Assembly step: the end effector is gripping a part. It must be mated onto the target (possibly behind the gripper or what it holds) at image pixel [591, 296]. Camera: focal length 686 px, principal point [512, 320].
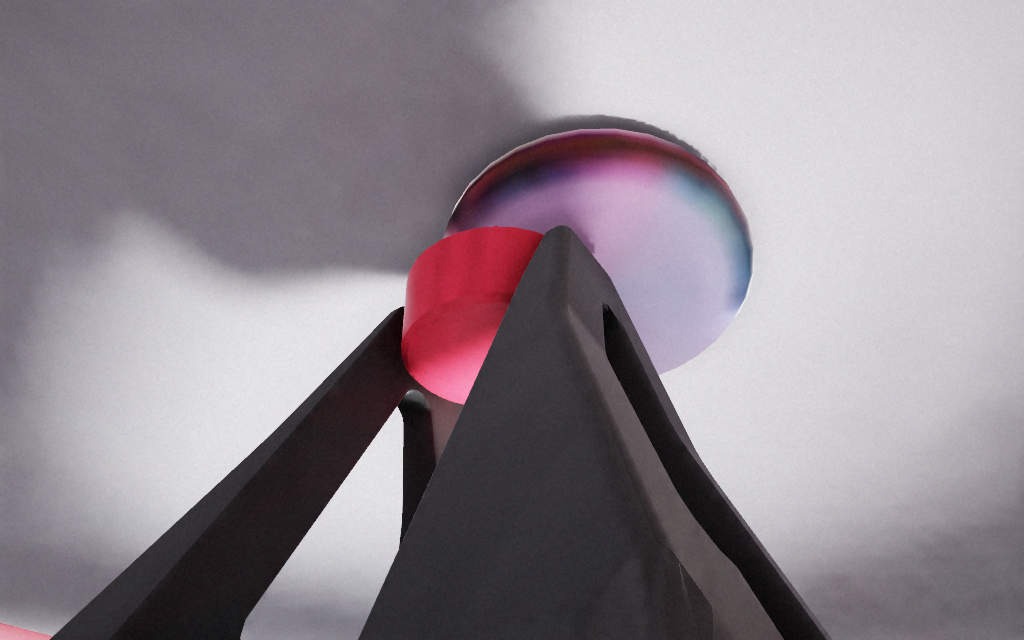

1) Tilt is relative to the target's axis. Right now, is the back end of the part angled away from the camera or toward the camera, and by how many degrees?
Away from the camera, 7 degrees

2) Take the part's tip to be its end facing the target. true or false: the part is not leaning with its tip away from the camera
true

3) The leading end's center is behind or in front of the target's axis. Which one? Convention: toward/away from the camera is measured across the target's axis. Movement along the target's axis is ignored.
In front

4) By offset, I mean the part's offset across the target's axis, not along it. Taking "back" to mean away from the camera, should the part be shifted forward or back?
back

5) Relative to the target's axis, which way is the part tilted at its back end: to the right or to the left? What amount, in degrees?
6 degrees right

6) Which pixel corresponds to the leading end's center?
[497, 291]

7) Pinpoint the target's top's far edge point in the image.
[579, 390]

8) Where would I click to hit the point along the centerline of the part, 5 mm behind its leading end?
[497, 315]

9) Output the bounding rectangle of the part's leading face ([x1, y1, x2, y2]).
[406, 226, 586, 345]

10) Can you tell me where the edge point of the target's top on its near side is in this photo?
[606, 169]

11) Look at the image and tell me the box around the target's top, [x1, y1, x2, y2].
[446, 170, 743, 389]

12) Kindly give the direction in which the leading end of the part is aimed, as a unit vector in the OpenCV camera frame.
[-0.03, -0.78, 0.62]

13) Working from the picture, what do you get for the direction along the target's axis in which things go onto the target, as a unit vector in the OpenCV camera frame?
[0.07, -0.70, 0.71]

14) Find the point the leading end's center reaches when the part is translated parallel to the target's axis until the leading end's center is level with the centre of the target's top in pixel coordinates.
[499, 275]

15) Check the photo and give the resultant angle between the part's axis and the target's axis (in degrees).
9
